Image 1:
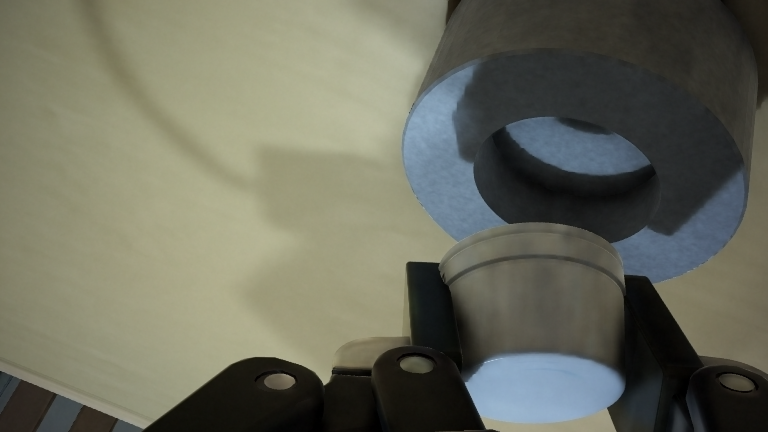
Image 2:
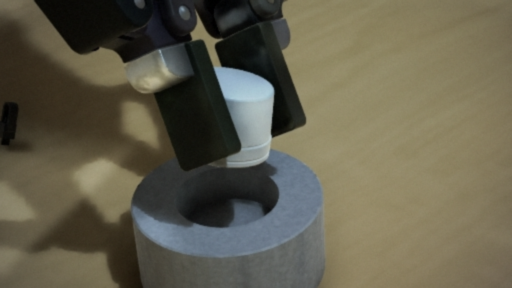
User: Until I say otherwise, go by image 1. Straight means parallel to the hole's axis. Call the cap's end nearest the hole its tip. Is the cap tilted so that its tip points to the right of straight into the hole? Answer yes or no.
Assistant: no

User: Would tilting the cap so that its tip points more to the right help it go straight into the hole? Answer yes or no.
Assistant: yes

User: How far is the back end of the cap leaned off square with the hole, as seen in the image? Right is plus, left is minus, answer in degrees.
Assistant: 15°

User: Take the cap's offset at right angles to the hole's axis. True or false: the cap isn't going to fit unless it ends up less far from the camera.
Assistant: True

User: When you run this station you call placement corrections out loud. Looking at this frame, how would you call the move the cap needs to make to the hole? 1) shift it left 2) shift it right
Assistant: 2

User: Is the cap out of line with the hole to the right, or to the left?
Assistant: left

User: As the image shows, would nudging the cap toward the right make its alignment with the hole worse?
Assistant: No

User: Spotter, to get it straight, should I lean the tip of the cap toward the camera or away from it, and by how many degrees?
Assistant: Away from the camera, 5°

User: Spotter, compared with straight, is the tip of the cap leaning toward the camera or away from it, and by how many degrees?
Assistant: Toward the camera, 5°

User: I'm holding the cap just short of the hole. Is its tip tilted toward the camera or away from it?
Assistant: Toward the camera.
